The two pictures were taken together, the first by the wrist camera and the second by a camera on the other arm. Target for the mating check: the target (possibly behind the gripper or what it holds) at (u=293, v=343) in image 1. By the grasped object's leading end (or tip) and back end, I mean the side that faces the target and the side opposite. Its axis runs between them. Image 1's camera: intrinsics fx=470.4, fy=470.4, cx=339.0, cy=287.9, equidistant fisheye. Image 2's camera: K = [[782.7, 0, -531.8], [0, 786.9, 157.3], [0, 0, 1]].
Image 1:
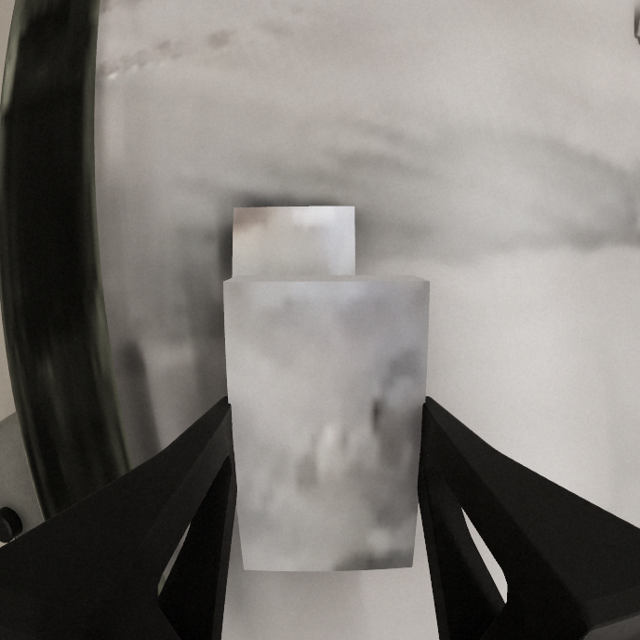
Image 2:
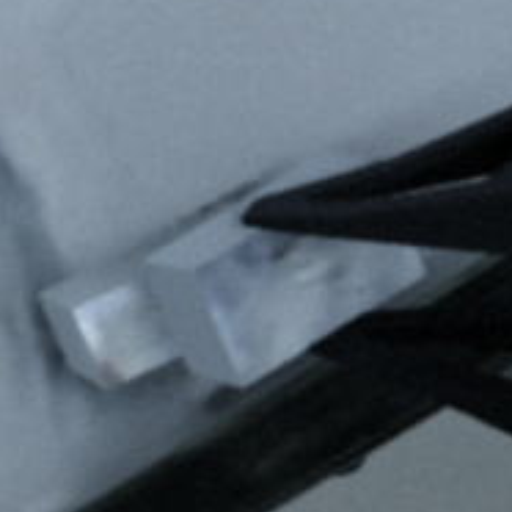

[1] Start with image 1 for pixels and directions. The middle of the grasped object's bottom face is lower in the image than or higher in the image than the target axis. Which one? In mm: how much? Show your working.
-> Leading end at (326, 419), target at (293, 343)
Gap along the axis ≈ 7.7 mm
Pushed straight on, it lands at (326, 412)
Its miss has a component of 69.3 px down in the image
Scale that way ≈ 3.5 px/mm
Offset = 69.3 / 3.5 = 19.8 mm
Final answer: Lower, 19.8 mm

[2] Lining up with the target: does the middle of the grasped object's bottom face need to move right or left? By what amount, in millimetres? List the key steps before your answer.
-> Leading end at (326, 419), target at (293, 343)
Gap along the axis ≈ 7.7 mm
Pushed straight on, it lands at (326, 412)
Its miss has a component of 32.6 px right
Scale that way ≈ 3.56 px/mm
Offset = 32.6 / 3.56 = 9.2 mm
Final answer: Left, 9.2 mm

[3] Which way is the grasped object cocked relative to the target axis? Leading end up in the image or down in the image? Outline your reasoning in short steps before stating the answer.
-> Leading end at (326, 419)
10 mm back along its center line: (326, 434)
If it were straight, that would be at (326, 428)
The difference has a component of 5.9 px down in the image
At about 3.86 px/mm, that's 5.9 / 3.86 = 1.5 mm
Its back end leans asin(1.5 / 10) = 9° that way, so its leading end points up in the image
Final answer: Up
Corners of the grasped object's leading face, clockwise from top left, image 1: (236, 275), (414, 275), (402, 532), (251, 534)
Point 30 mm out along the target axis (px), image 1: (283, 353)
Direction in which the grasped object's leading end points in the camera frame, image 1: [-0.04, -0.11, 0.99]
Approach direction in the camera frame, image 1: [-0.03, 0.05, 1.00]
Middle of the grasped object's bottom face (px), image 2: (254, 262)
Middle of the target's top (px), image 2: (190, 302)
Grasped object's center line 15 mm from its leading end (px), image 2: (303, 271)
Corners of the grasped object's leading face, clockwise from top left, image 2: (141, 260), (318, 154), (363, 264), (189, 371)
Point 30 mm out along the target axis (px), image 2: (272, 332)
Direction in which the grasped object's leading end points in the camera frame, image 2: [-0.11, -0.06, 0.99]
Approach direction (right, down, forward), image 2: [0.02, -0.15, 0.99]
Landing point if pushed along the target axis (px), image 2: (233, 256)
